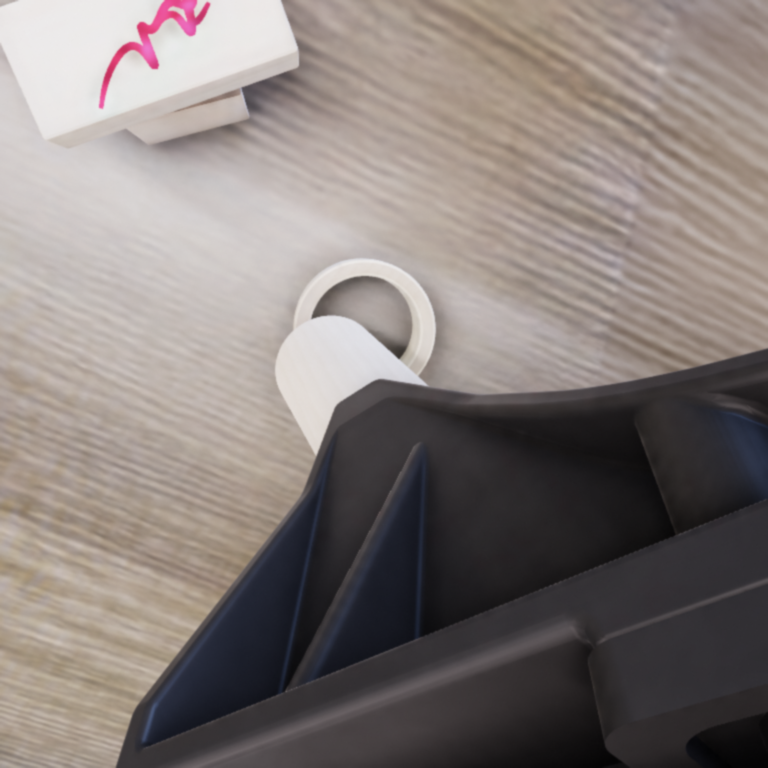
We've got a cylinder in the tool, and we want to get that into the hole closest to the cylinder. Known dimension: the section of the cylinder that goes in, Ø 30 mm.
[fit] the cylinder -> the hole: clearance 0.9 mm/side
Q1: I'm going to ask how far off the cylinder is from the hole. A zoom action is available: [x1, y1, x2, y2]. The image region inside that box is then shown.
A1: [120, 180, 440, 500]
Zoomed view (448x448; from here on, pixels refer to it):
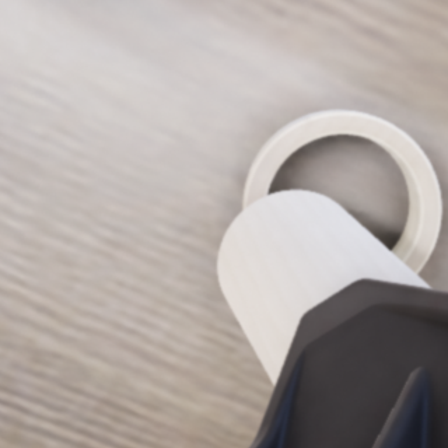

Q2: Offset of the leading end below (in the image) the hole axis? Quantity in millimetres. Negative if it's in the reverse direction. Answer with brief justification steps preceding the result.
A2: Leading end at [291, 261], hole at [343, 212]
Gap along the axis ≈ 8.8 mm
Pushed straight in, it lands at [289, 254]
Its miss has a component of 41.2 px toward the bottom of the picture
Scale that way ≈ 4.7 px/mm
Offset = 41.2 / 4.7 = 8.8 mm
Answer: 8.8

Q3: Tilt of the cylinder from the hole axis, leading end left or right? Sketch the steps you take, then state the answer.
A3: Leading end at [291, 261]
10 mm back along its center line: [304, 278]
If it were straight, that would be at [293, 271]
The difference has a component of 11.3 px right
At about 5.22 px/mm, that's 11.3 / 5.22 = 2.2 mm
Its rear end leans asin(2.2 / 10) = 13° that way, so its leading end points left
Answer: left

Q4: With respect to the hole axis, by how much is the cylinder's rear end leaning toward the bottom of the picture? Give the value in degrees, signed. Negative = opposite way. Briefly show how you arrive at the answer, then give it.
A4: Leading end at [291, 261]
10 mm back along its center line: [304, 278]
If it were straight, that would be at [293, 271]
The difference has a component of 8.4 px toward the bottom of the picture
At about 5.11 px/mm, that's 8.4 / 5.11 = 1.6 mm
Its rear end leans asin(1.6 / 10) = 9° that way, so its leading end points toward the top of the picture
Answer: 9

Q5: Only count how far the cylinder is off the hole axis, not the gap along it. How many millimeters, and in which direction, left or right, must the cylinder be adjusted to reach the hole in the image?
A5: 11.5 mm, right

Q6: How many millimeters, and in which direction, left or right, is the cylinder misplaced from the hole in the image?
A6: 11.5 mm, left
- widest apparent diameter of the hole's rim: 159 px
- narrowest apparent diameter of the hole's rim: 156 px
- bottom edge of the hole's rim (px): [344, 290]
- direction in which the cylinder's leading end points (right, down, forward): [-0.33, -0.35, 0.88]
